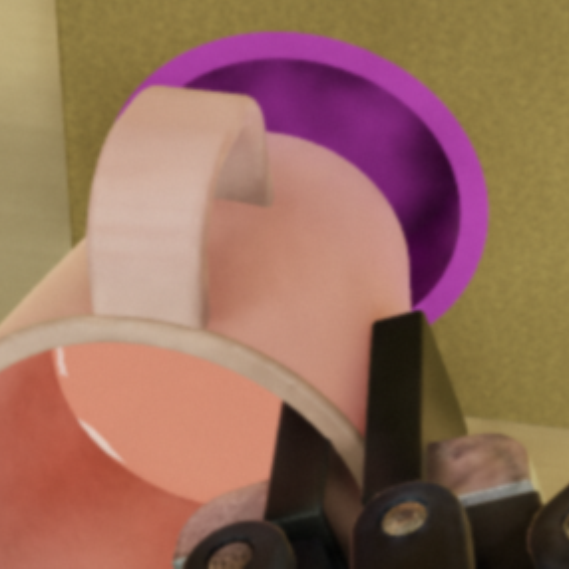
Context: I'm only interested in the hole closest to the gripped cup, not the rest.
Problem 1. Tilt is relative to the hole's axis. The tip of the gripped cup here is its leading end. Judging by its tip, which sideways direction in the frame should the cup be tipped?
Left
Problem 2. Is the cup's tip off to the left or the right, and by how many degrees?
The right, 4°
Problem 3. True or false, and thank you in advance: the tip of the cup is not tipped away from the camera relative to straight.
False
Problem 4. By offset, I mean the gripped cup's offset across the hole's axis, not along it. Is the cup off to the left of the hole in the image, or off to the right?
It's off to the left.
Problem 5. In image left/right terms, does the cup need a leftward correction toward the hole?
No
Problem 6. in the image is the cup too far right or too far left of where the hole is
too far left
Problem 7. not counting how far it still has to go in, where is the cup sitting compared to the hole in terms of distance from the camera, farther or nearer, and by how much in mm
farther, 5.5 mm
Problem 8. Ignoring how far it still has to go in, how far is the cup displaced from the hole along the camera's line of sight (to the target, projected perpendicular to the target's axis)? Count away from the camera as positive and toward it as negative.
+5.5 mm
